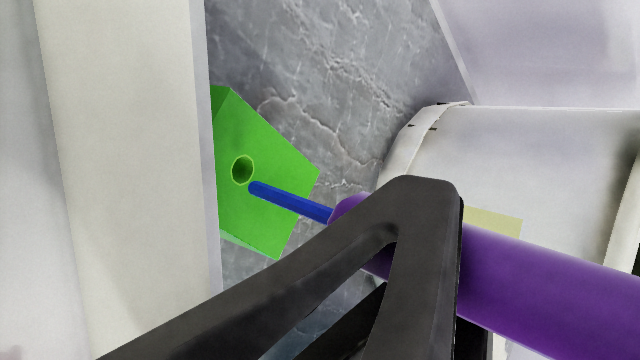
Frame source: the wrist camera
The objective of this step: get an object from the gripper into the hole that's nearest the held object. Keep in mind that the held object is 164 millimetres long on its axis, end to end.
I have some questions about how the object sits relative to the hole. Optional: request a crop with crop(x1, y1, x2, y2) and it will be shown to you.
crop(170, 100, 330, 260)
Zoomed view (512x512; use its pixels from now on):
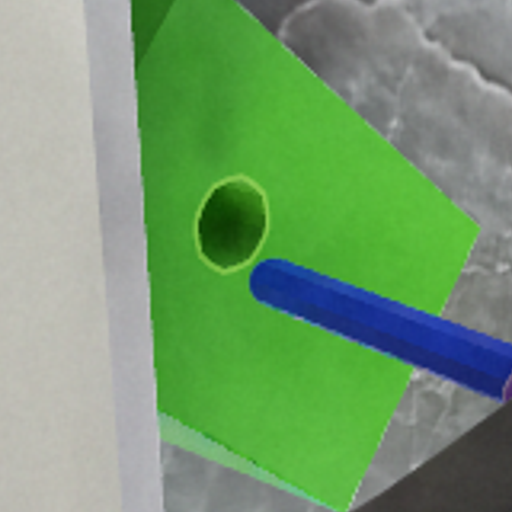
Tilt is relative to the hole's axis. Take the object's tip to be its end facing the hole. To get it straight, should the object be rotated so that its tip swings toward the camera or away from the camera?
Toward the camera
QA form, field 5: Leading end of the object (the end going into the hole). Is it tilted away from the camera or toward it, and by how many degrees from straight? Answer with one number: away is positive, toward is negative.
8°
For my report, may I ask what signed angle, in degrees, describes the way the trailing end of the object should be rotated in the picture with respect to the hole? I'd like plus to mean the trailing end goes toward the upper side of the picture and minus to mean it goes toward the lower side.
+3°
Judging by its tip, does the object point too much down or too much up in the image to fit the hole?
up
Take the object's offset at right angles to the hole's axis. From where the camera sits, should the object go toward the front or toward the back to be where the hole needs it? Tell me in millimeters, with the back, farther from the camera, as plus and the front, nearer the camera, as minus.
+4.2 mm
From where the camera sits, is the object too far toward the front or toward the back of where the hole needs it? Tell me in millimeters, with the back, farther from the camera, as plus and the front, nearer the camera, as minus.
-4.2 mm
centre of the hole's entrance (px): (232,224)
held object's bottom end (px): (259,277)
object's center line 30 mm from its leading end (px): (447,350)
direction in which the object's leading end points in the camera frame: [-0.66, -0.21, 0.72]
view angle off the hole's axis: 43°
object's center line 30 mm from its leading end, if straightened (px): (482,342)
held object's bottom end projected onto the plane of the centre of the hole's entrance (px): (193,257)
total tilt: 8°
